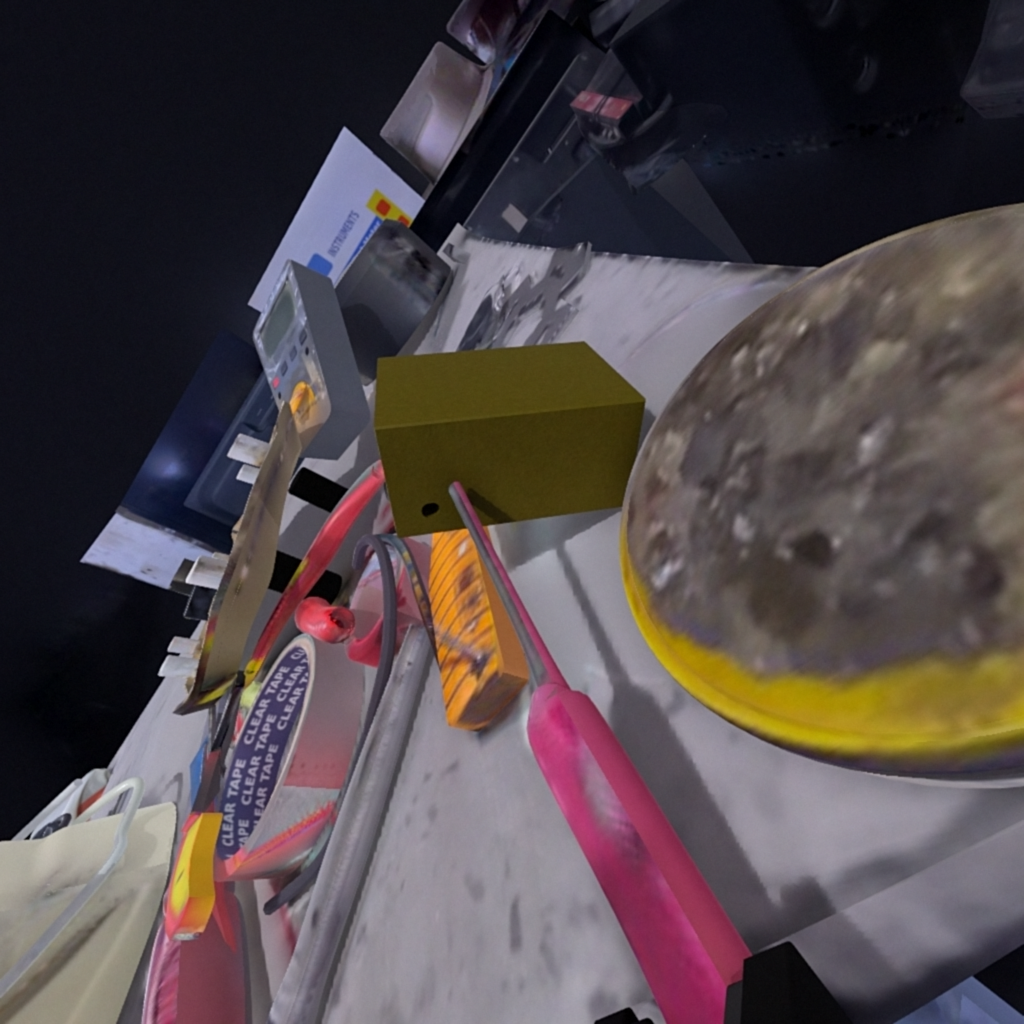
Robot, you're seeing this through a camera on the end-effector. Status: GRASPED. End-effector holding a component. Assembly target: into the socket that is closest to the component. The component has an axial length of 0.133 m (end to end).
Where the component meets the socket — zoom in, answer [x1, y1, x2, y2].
[370, 400, 540, 570]
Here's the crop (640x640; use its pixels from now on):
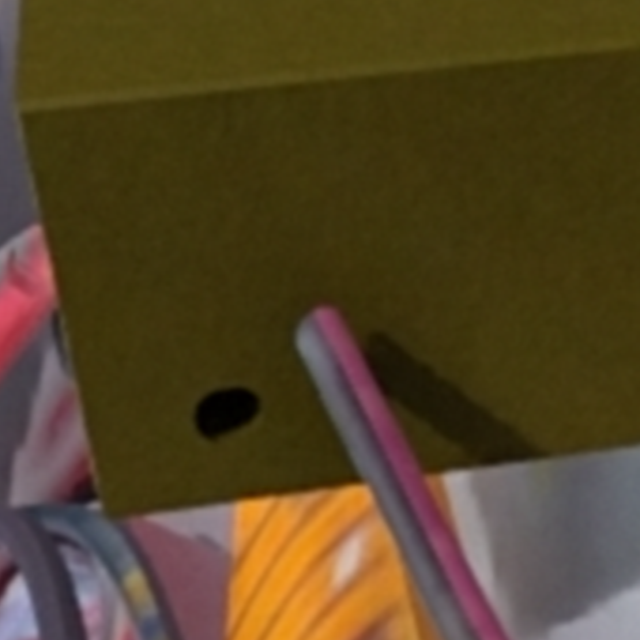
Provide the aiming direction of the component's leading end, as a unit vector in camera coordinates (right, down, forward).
[-0.43, -0.69, 0.57]
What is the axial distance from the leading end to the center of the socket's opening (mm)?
1.7 mm
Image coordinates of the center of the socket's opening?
(229, 415)
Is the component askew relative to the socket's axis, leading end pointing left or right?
Left
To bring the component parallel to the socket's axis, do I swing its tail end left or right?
Left
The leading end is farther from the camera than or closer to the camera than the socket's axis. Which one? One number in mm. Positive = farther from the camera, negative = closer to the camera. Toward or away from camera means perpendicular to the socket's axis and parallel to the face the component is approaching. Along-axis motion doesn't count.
-7.5
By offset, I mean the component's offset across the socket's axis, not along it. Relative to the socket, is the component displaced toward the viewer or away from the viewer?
Toward the viewer
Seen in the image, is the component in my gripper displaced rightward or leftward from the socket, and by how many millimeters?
Rightward, 7.1 mm
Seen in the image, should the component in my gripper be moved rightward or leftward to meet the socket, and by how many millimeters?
Leftward, 7.1 mm
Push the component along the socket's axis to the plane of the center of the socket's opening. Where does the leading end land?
(314, 315)
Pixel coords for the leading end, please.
(317, 328)
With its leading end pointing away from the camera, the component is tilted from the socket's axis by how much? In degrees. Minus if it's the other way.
-12.8
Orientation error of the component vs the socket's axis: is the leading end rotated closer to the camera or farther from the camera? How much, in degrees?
Closer, 12.8 degrees
